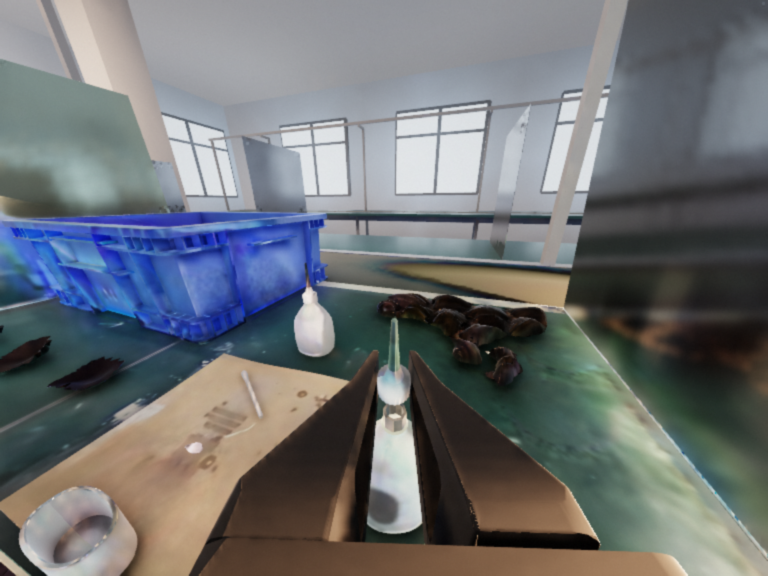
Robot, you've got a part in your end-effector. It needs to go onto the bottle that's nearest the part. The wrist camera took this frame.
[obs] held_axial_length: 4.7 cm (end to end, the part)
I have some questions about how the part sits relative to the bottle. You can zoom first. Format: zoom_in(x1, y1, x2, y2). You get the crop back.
zoom_in(290, 290, 450, 450)
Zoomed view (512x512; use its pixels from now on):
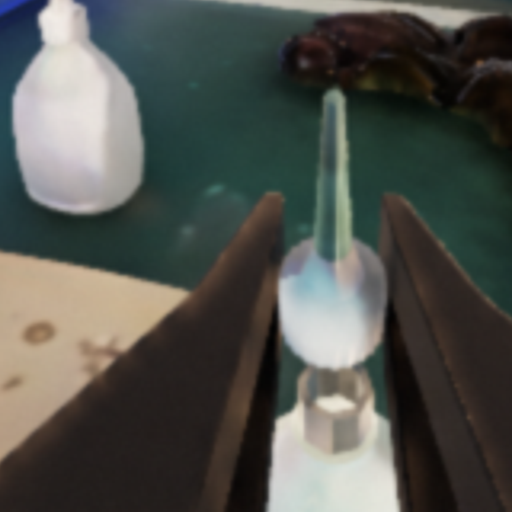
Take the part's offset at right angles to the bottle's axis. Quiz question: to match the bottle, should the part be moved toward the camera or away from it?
Away from it
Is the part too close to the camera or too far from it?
Too close
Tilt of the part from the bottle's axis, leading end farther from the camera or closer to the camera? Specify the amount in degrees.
15 deg farther
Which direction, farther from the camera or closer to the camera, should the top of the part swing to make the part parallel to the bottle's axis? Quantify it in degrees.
15 deg farther
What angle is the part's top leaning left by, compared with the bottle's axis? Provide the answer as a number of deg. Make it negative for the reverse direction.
0
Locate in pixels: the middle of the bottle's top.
[334, 386]
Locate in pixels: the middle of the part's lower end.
[332, 316]
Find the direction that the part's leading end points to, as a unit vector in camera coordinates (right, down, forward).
[0.02, 0.80, 0.60]
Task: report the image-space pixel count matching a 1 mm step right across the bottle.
6.2
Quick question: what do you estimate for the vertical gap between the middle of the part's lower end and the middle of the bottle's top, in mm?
16.3
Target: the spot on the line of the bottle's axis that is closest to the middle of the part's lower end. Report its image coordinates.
[336, 308]
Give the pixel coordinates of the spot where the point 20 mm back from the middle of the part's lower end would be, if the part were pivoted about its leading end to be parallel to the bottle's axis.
[333, 208]
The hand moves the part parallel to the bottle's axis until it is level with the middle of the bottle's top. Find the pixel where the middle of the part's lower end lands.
[331, 395]
